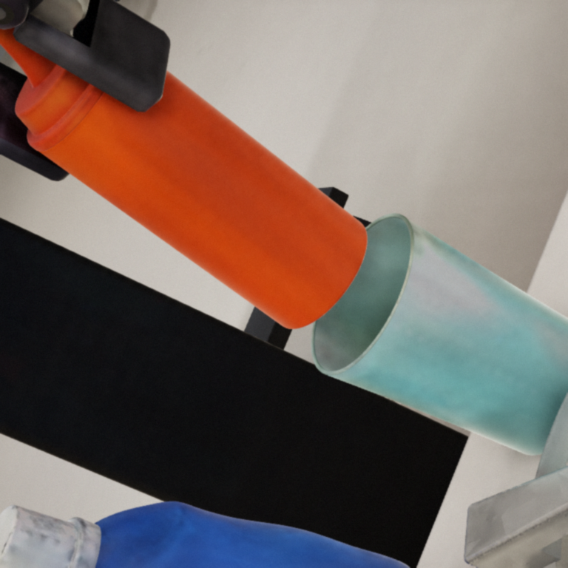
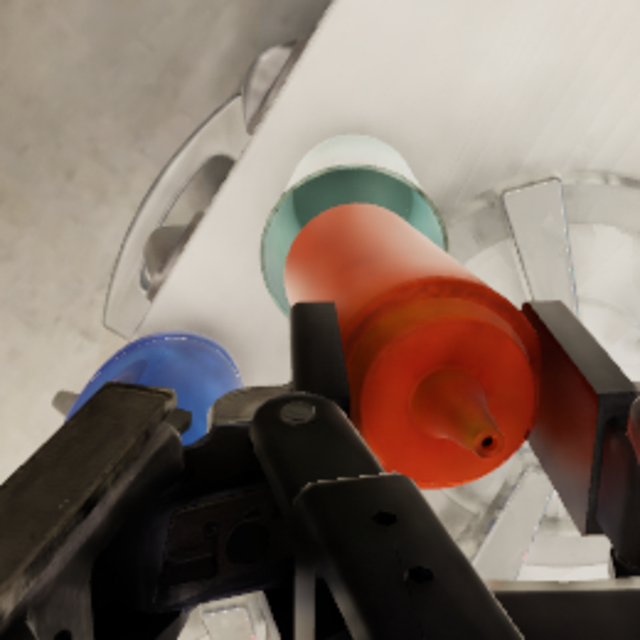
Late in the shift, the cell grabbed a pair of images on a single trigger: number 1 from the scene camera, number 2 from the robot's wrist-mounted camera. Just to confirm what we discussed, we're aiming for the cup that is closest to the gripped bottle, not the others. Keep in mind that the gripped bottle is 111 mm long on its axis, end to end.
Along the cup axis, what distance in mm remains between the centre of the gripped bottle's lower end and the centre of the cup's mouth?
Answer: 11.8 mm
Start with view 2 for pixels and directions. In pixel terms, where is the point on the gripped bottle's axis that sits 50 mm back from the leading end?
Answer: (395, 329)
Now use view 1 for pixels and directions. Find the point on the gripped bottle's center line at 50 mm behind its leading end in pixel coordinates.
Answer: (178, 167)
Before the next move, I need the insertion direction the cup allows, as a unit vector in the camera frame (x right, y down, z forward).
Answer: [0.83, 0.41, 0.37]
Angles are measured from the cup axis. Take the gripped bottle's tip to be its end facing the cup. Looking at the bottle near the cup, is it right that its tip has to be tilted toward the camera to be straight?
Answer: Yes
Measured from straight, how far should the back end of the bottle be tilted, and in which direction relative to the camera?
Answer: 3°, away from the camera
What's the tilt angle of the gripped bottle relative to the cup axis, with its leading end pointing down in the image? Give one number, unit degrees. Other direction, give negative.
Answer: 9
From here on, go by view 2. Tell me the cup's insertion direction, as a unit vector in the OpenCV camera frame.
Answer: [0.11, -0.32, 0.94]
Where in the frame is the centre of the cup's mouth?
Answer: (353, 257)
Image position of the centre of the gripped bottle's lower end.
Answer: (354, 273)
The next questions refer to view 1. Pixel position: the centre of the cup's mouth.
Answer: (360, 293)
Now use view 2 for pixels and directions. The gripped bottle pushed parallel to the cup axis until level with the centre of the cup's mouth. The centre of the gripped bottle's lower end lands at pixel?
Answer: (354, 259)
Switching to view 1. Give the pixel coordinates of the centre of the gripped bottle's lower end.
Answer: (323, 275)
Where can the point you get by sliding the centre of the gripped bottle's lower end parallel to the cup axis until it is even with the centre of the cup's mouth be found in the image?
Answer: (360, 294)
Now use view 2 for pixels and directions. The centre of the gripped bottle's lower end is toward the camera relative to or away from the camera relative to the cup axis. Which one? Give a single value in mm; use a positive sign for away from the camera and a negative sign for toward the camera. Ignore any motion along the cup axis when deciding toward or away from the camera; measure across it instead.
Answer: 0.6
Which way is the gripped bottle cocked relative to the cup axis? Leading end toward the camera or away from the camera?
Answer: Away
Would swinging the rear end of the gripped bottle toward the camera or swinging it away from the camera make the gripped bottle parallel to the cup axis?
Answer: Away
